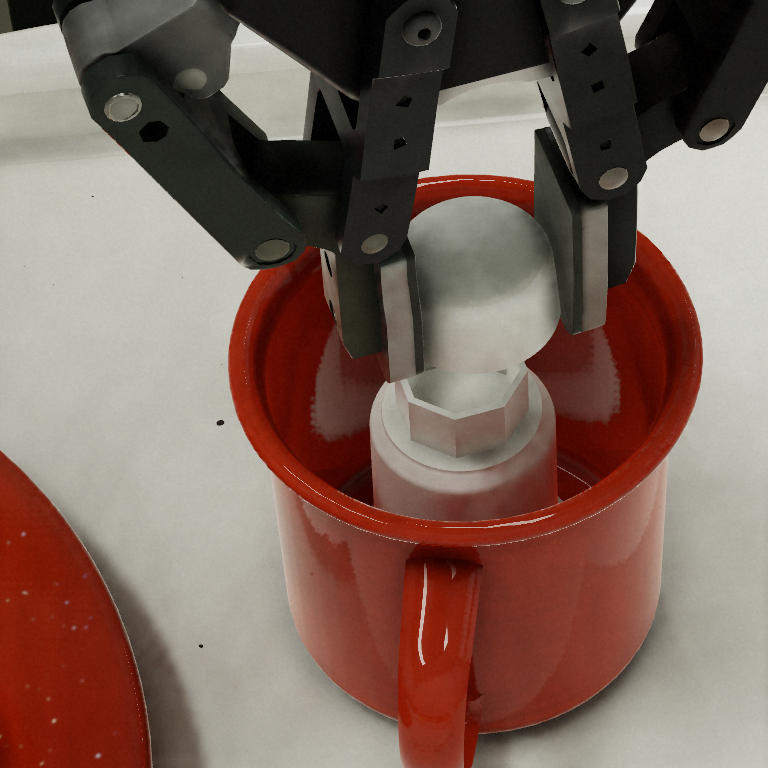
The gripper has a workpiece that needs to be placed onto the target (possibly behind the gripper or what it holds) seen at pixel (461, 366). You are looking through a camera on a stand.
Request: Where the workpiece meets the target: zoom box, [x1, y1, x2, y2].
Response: [260, 130, 650, 520]
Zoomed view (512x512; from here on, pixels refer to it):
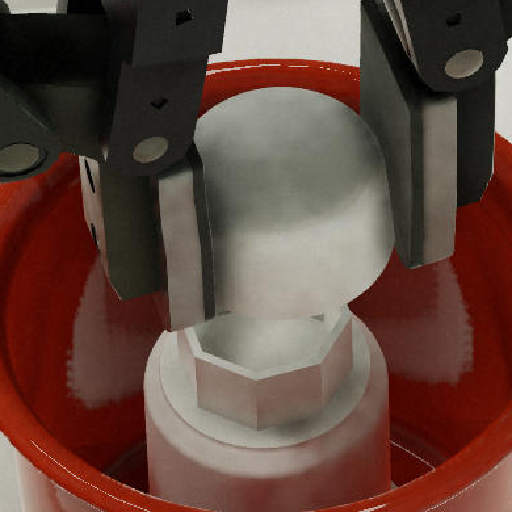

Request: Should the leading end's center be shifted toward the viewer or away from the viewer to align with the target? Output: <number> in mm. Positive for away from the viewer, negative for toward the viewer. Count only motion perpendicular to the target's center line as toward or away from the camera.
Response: 10

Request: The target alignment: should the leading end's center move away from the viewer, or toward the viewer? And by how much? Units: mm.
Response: 10 mm away

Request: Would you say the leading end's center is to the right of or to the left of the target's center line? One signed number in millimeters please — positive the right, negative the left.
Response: 3

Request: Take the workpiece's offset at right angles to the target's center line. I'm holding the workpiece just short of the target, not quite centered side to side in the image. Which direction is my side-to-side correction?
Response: Leftward.
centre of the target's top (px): (264,311)
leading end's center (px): (282,231)
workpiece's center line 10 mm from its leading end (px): (279,186)
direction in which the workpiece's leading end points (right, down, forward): [0.06, 0.62, 0.79]
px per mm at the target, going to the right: 6.7
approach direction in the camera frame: [0.05, 0.63, 0.78]
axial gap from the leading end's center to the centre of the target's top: 30 mm
